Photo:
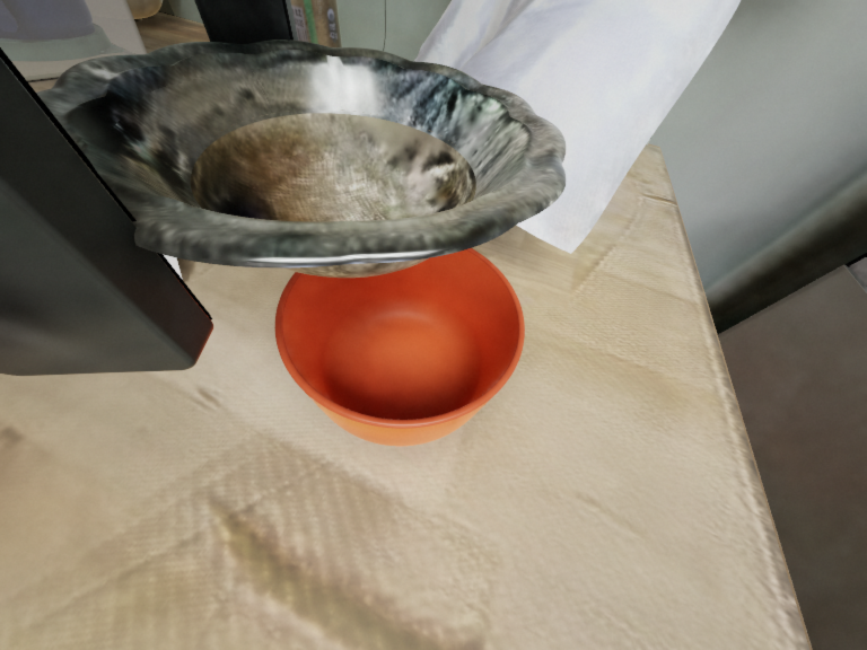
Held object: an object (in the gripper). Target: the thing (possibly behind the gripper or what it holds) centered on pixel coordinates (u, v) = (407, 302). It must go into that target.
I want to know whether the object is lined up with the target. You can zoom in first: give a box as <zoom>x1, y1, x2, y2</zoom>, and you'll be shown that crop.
<zoom>90, 50, 620, 580</zoom>
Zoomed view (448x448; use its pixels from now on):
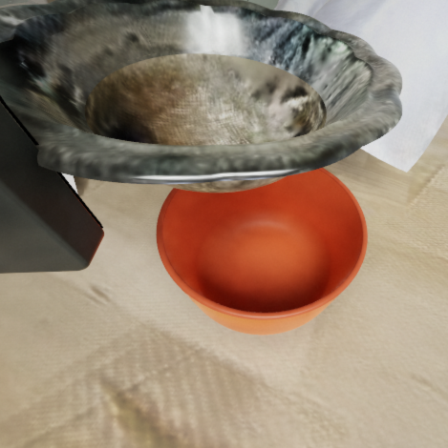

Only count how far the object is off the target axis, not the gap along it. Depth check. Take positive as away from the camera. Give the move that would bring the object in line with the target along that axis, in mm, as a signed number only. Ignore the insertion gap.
-13.9

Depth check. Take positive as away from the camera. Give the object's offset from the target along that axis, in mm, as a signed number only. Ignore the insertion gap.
+13.9

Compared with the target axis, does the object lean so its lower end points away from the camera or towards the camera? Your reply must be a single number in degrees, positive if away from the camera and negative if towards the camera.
0
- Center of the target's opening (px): (268, 213)
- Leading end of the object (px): (225, 150)
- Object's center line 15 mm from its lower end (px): (219, 103)
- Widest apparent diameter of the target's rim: 200 px
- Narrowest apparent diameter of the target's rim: 158 px
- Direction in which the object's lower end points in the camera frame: [-0.12, 0.58, 0.81]
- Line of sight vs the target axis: 40°
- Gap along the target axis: 16.5 mm
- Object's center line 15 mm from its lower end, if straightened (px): (219, 103)
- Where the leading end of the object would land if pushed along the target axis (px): (230, 187)
